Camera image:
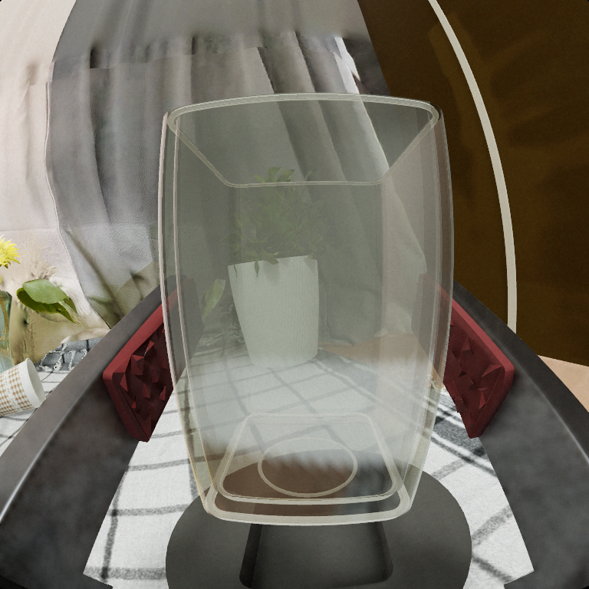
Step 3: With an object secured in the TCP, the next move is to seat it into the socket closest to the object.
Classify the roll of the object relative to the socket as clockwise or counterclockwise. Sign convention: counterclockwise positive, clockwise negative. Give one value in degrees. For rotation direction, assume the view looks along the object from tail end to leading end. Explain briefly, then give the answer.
Across its leading end, its midline runs from (224, 460) to (391, 459)
Matched to the socket, that would run from (224, 460) to (391, 459)
So it's rolled about 0°
So: 0
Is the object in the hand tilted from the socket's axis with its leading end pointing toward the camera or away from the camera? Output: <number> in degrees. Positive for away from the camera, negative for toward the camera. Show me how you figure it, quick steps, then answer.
Leading end at (307, 464)
50 mm back along its center line: (306, 308)
If it were straight, that would be at (287, 309)
The difference has a component of 0.5 px away from the camera
At about 0.6 px/mm, that's 0.5 / 0.6 = 0.8 mm
Its tail end leans asin(0.8 / 50) = 1° that way, so its leading end points toward the camera
So: -1
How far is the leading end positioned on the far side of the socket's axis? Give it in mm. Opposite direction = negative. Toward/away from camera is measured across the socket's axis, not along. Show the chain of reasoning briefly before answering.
Leading end at (307, 464), socket at (315, 534)
Gap along the axis ≈ 44.7 mm
Pushed straight in, it lands at (318, 541)
Its miss has a component of 7.5 px toward the camera
Scale that way ≈ 1.8 px/mm
Offset = 7.5 / 1.8 = 4.2 mm
So: -4.2
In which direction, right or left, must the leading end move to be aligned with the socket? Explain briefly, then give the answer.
Leading end at (307, 464), socket at (315, 534)
Gap along the axis ≈ 44.7 mm
Pushed straight in, it lands at (318, 541)
Its miss has a component of 2.0 px right
Scale that way ≈ 2.5 px/mm
Offset = 2.0 / 2.5 = 0.8 mm
So: left
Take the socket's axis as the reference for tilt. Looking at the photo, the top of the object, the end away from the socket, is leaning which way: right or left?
right
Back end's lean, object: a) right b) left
a
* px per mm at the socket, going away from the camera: 1.8
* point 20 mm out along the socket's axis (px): (310, 505)
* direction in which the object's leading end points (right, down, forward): [0.02, 1.00, 0.08]
